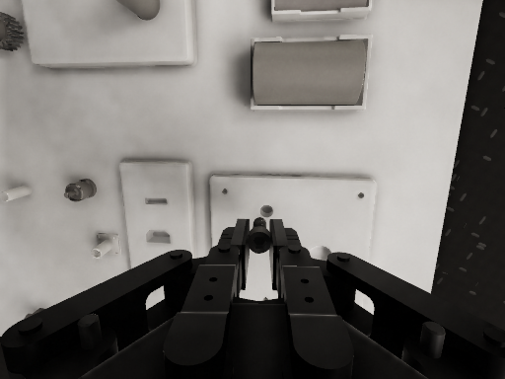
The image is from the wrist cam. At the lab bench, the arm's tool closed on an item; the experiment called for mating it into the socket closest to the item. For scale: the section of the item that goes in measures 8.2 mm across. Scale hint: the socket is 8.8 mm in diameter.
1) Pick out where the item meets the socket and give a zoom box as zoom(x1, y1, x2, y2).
zoom(220, 180, 320, 280)
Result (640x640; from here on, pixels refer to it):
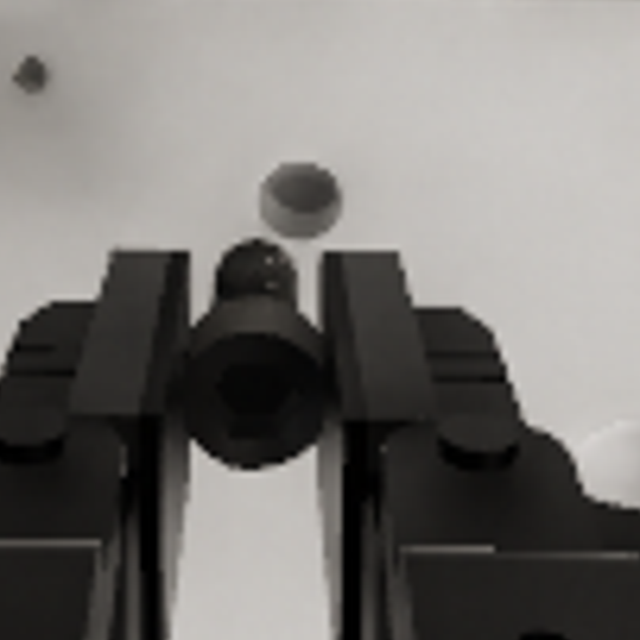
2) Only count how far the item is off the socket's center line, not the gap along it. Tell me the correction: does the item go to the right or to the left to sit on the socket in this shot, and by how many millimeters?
To the right, 2.4 millimeters
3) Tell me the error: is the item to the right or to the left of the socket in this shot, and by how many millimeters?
To the left, 2.4 millimeters
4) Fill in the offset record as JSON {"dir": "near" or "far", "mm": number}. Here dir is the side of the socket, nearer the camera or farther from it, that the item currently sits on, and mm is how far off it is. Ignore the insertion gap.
{"dir": "far", "mm": 2.2}
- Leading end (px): (256, 277)
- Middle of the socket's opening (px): (299, 201)
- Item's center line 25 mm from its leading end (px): (254, 385)
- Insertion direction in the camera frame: [0.12, -0.24, 0.96]
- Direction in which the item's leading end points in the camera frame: [0.03, -0.25, 0.97]
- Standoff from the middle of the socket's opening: 18.9 mm
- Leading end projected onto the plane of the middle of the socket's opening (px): (272, 215)
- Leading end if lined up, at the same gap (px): (285, 263)
